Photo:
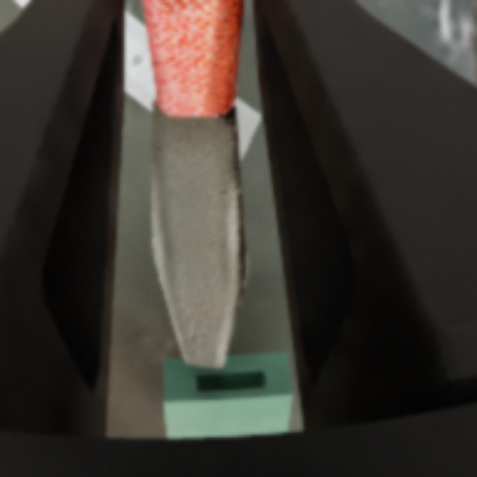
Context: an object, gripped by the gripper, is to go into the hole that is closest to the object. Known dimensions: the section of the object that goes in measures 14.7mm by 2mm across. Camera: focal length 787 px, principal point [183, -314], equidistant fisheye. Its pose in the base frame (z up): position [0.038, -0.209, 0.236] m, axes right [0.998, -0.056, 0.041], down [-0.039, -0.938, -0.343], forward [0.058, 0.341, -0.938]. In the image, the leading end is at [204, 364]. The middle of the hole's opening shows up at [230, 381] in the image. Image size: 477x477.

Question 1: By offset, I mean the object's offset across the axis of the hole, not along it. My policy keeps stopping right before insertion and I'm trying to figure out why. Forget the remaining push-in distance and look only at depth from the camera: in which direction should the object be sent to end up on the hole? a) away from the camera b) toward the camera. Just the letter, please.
a
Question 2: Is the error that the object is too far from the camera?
No
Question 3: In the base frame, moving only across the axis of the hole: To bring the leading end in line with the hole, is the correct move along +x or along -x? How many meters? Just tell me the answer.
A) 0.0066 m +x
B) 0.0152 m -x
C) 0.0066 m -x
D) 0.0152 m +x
A
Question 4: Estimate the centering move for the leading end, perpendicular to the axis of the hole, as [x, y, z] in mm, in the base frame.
[6.6, 1.5, -2.5]
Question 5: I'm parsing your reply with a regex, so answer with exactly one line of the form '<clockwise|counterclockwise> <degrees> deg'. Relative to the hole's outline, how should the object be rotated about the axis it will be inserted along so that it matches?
counterclockwise 13 deg
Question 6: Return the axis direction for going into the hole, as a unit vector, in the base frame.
[0.00, -0.86, -0.51]
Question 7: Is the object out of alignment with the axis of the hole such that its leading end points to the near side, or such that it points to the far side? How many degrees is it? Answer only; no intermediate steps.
Far side, 4°
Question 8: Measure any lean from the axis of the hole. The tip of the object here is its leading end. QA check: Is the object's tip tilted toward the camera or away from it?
The tip is tilted 4° away from the camera.
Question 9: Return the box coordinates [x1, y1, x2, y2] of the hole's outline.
[194, 371, 266, 391]
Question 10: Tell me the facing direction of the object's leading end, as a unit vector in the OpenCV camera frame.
[0.03, 0.97, 0.25]
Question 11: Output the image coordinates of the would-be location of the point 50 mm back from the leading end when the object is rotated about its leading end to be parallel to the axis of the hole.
[201, 247]
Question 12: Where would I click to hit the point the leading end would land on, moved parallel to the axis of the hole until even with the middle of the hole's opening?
[204, 393]
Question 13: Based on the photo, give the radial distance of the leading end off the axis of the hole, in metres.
0.0072 m
